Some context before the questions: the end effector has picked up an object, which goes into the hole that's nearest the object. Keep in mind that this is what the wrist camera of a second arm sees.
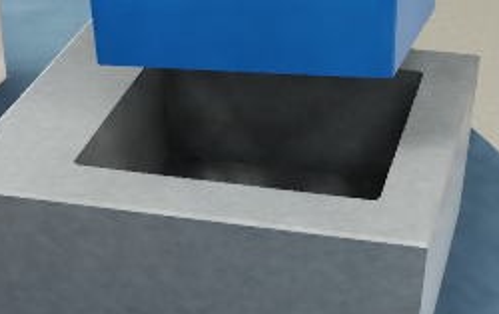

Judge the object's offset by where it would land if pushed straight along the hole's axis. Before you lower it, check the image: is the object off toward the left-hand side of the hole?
No
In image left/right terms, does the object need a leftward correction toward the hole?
Yes
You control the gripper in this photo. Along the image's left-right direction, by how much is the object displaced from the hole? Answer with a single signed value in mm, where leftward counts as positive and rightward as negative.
-3.9 mm
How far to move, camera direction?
20.8 mm toward the camera.
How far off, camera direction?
20.8 mm too far from the camera.
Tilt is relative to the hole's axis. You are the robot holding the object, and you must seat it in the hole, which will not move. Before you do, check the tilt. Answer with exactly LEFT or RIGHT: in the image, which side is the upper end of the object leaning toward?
LEFT
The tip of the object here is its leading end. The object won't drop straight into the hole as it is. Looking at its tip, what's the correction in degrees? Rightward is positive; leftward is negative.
-2°
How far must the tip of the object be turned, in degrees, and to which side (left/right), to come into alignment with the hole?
2 degrees, left
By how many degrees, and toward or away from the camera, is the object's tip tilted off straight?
7 degrees, toward the camera.
